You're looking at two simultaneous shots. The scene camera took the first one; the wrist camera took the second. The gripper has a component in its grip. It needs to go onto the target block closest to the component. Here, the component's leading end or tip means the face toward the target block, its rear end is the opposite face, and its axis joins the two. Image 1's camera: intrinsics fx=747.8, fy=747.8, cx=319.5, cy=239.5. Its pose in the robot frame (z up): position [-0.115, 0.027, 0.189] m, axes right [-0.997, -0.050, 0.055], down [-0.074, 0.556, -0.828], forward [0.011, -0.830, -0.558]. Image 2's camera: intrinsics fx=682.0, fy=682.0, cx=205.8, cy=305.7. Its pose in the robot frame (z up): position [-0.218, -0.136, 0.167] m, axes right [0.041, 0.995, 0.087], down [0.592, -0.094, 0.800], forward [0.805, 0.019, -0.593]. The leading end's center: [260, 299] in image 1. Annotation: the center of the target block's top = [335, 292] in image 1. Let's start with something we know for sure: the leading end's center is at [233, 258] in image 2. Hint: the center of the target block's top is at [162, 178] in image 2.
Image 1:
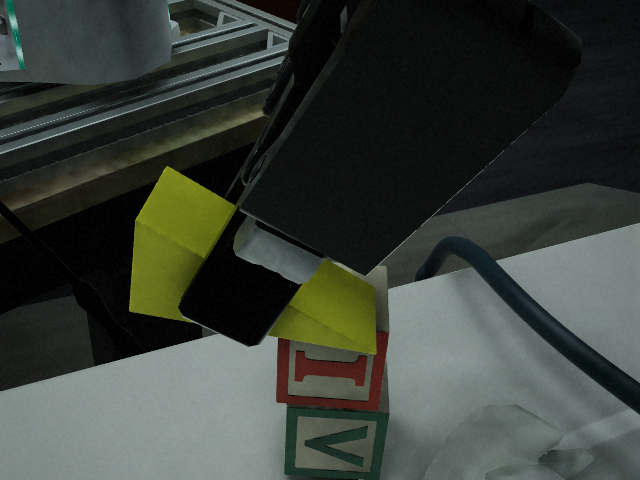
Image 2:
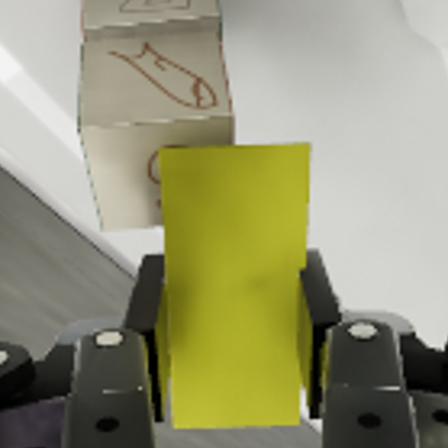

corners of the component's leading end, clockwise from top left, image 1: [159, 249], [375, 288], [376, 355], [128, 312]
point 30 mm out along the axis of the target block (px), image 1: [343, 201]
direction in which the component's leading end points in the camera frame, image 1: [-0.17, 0.85, 0.50]
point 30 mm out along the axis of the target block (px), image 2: [170, 291]
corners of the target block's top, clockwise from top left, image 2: [75, 128], [235, 114], [236, 221], [101, 234]
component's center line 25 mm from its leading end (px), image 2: [238, 342]
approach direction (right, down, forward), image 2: [-0.09, -0.80, 0.59]
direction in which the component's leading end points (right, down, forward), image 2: [-0.01, -0.74, 0.68]
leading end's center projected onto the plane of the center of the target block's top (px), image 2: [230, 235]
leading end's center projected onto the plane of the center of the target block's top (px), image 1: [260, 319]

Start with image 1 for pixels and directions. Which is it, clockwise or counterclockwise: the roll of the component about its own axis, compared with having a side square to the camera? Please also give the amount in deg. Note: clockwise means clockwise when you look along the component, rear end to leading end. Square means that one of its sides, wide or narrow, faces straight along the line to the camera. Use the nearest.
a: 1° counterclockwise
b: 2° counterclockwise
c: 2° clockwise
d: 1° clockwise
c

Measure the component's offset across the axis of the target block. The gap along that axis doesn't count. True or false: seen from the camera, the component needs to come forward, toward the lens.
False

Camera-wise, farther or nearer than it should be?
Nearer

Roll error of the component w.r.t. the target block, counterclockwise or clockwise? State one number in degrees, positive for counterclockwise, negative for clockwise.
-1

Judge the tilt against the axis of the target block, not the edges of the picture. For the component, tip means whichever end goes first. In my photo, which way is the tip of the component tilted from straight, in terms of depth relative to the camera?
Toward the camera

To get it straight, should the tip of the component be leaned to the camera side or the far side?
Lean it 4° to the far side.
